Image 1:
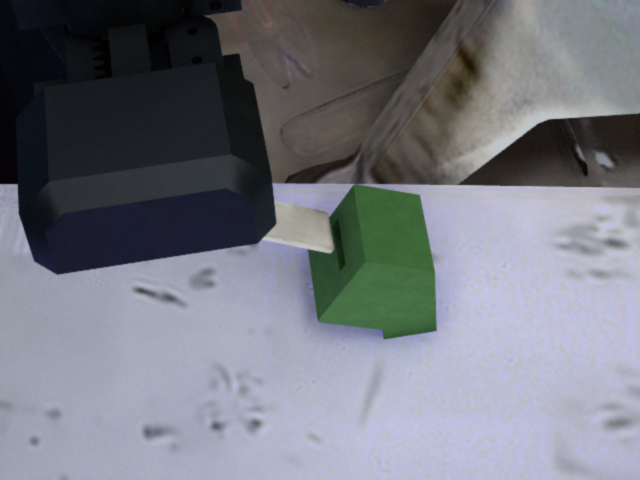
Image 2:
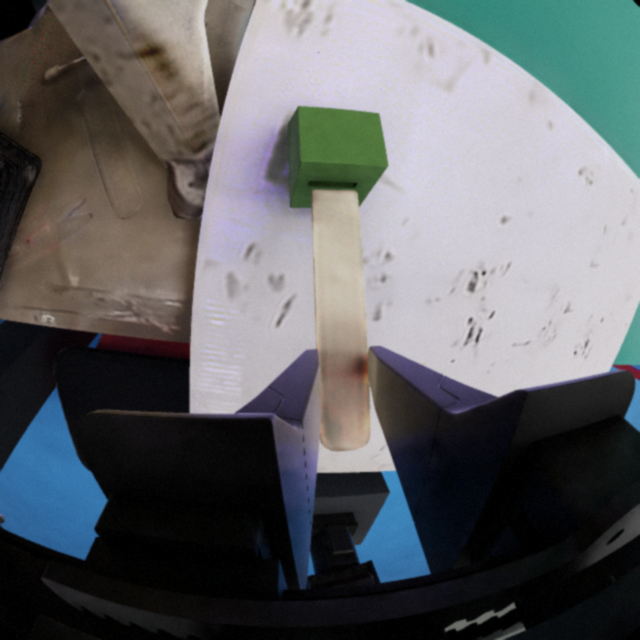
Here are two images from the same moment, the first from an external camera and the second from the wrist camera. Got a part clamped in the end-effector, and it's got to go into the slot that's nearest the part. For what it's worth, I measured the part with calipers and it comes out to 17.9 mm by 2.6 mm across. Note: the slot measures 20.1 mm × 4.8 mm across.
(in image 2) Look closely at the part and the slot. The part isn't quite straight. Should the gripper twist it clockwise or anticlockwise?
clockwise

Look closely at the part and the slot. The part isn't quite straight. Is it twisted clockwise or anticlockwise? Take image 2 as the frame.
anticlockwise

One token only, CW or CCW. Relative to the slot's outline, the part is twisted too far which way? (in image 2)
CCW

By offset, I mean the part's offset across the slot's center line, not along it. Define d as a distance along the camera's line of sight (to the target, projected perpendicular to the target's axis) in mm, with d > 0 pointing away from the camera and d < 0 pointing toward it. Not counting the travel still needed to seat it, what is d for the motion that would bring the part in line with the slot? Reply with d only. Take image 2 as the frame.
5.2

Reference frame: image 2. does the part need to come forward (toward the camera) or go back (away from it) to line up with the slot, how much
back, 5.2 mm

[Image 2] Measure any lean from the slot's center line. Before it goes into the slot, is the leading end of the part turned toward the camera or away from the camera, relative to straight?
away

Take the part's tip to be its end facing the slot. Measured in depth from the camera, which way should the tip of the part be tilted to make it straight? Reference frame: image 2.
Toward the camera

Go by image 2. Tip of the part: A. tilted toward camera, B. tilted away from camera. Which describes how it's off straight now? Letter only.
B
